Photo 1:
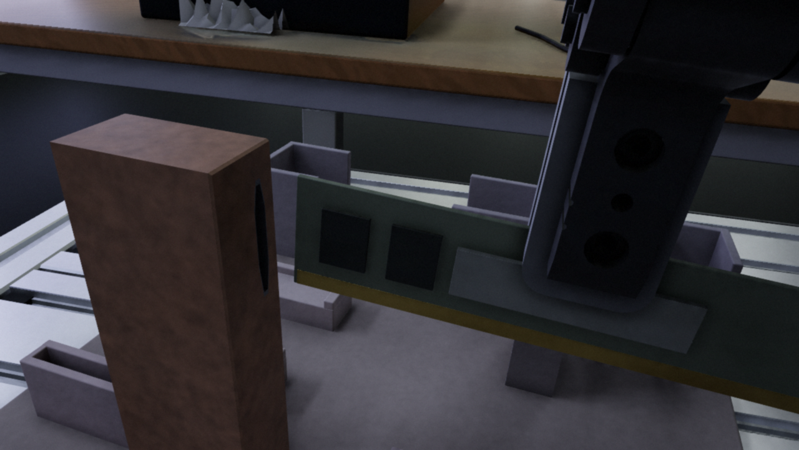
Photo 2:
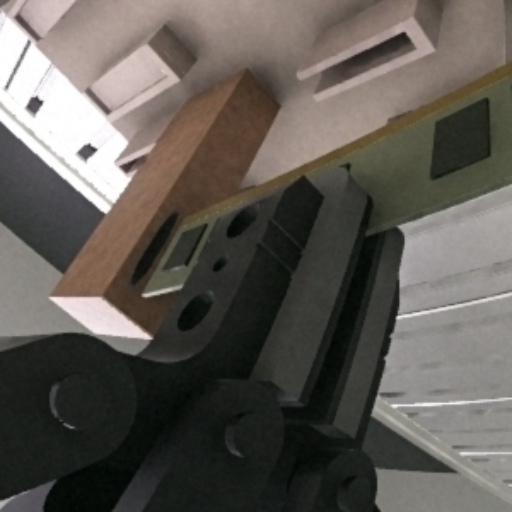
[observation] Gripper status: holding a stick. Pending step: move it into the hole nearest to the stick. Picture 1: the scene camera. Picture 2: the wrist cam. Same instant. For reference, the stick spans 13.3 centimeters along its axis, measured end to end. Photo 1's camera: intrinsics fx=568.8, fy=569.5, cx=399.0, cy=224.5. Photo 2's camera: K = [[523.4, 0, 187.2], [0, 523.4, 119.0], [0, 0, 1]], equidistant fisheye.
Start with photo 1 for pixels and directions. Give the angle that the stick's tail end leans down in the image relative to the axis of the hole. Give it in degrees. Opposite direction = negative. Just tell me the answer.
+1

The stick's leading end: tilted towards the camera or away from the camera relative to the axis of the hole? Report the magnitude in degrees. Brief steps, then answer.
If it were straight, the stick would be seen about 65° from end-on
It's seen about 71° from end-on
Its tail end leans 71 - 65 = 6° away from the camera, so its leading end points towards the camera
Answer: towards, 6°

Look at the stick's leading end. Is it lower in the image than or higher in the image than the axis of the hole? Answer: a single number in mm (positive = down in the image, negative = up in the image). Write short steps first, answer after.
Leading end at (296, 230), hole at (262, 240)
Gap along the axis ≈ 8.3 mm
Pushed straight in, it lands at (260, 222)
Its miss has a component of 16.9 px up in the image
Scale that way ≈ 4.75 px/mm
Offset = 16.9 / 4.75 = 3.6 mm
Answer: -3.6

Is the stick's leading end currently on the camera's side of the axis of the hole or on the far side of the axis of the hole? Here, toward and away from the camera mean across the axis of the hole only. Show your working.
Photo 1: leading end at (296, 230), hole at (262, 240)
Photo 2: leading end at (165, 256), hole at (155, 246)
Let g be the gap along the axis, d the offset away from photo 1's camera, and s the offset downward in photo 1
s ≈ -3.6 mm
In photo 1 it looks 6.2 mm out along the axis: 0.88 g + 0.48 d + 0.01 s = 6.2
In photo 2 it looks 2.9 mm across the axis (down is positive): -0.99 d - 0.17 s = 2.9
Solving: g = 8.3 mm, d = -2.3 mm
Answer: camera's side
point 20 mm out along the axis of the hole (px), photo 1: (348, 260)
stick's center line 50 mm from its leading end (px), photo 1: (539, 289)
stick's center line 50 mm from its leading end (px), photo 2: (312, 202)
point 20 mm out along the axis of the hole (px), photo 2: (200, 238)
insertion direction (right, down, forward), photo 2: [-0.60, 0.29, 0.75]
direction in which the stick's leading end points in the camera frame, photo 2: [-0.57, 0.39, 0.72]
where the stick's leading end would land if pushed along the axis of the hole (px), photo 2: (147, 258)

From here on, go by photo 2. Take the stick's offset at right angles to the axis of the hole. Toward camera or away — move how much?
3.1 mm away from the camera.

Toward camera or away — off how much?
3.1 mm toward the camera.
